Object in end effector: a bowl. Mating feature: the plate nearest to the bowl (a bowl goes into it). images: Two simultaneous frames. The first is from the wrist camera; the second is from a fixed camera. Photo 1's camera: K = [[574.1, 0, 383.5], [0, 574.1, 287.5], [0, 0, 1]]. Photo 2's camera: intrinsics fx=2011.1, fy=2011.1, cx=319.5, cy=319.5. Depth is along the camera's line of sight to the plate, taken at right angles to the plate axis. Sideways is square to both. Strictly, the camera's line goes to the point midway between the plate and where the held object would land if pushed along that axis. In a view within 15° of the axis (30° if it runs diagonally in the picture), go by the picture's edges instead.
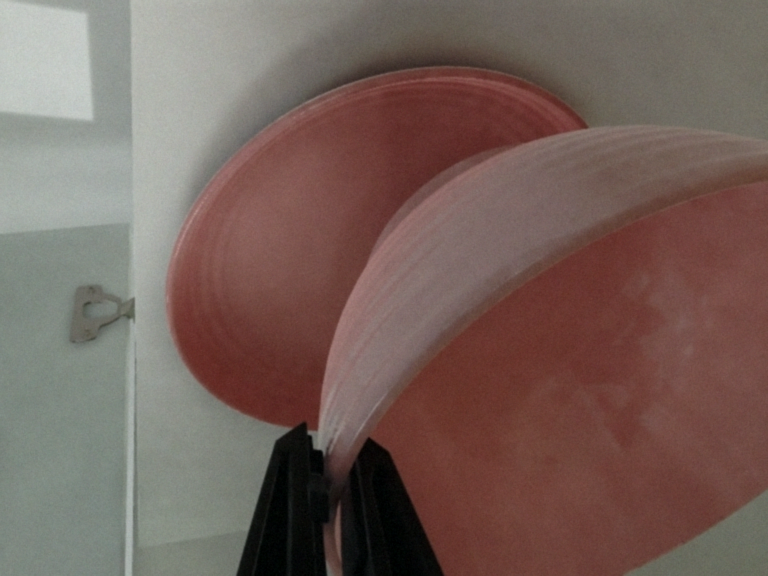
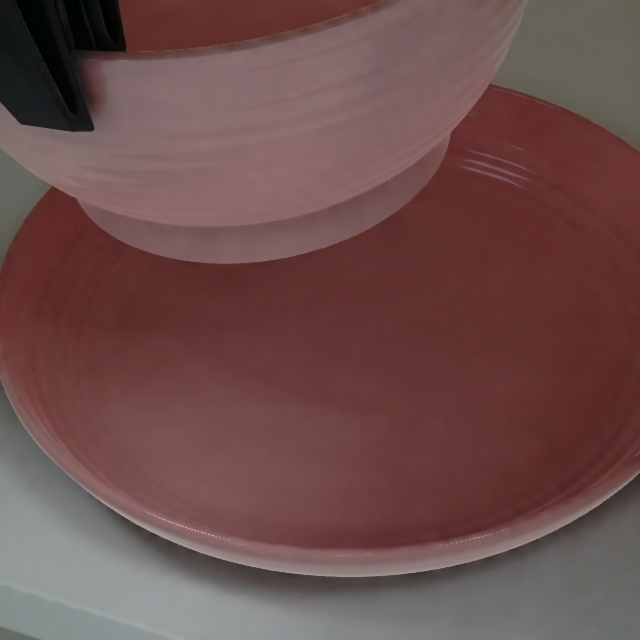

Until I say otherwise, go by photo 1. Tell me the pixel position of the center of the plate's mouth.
(407, 294)
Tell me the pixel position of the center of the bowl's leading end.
(494, 272)
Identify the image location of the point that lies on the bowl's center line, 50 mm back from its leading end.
(576, 381)
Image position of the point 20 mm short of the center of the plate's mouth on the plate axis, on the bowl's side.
(425, 332)
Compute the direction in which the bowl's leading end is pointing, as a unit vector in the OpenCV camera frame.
[-0.29, -0.60, 0.75]
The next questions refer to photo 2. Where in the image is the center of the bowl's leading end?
(259, 141)
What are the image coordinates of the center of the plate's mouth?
(356, 280)
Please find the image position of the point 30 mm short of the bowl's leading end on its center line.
(240, 36)
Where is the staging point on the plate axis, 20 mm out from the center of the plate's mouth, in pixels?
(353, 214)
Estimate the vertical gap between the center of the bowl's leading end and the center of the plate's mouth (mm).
23 mm
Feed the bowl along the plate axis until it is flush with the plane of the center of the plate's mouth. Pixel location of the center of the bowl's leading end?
(265, 215)
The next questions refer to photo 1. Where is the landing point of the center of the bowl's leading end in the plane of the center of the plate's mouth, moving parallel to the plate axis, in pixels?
(467, 232)
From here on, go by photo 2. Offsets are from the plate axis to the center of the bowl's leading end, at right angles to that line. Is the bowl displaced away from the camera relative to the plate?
Yes
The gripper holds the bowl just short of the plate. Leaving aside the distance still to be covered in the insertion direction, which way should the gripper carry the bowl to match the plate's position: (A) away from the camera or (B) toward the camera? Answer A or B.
B
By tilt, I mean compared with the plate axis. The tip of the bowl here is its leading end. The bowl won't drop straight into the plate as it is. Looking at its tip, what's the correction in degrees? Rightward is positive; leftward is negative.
-5°
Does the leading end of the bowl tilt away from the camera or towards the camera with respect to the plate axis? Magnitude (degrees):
Towards, 1 degree
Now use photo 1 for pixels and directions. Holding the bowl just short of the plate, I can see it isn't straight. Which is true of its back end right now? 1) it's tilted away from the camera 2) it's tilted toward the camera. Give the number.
2
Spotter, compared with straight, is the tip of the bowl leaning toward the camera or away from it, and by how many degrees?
Away from the camera, 5°
